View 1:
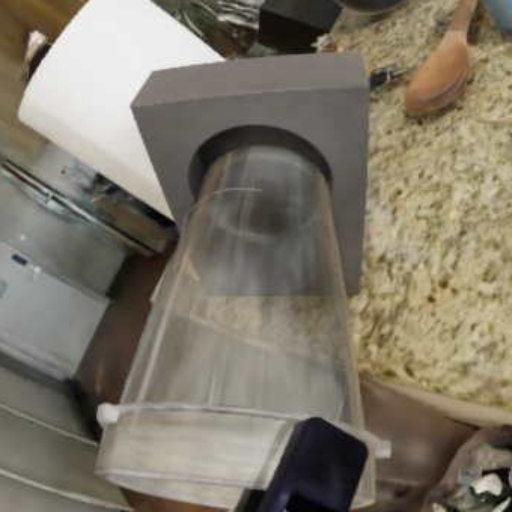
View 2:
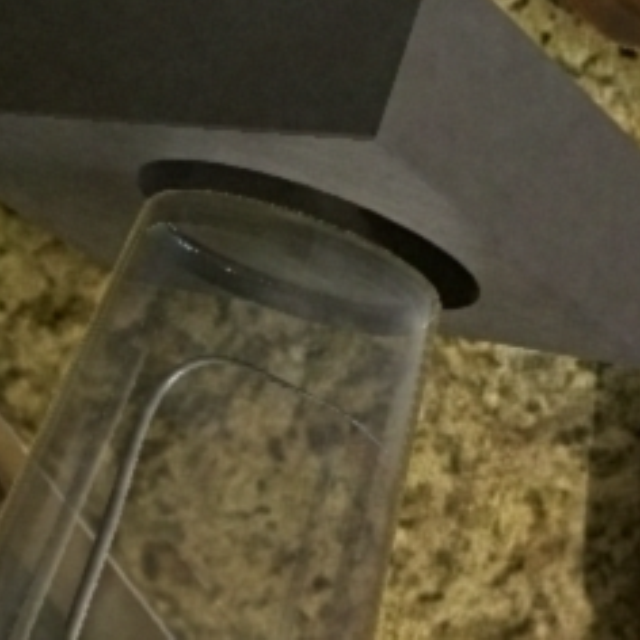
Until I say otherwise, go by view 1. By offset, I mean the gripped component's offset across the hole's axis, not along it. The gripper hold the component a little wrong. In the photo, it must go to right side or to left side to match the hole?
Left side

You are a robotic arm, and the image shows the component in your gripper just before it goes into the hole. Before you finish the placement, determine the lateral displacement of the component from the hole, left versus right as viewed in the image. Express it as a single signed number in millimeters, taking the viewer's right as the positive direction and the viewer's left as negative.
+3.5 mm

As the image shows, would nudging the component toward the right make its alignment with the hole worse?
Yes

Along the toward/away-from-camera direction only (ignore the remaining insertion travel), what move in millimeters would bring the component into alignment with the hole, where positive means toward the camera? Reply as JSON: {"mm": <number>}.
{"mm": 3.6}
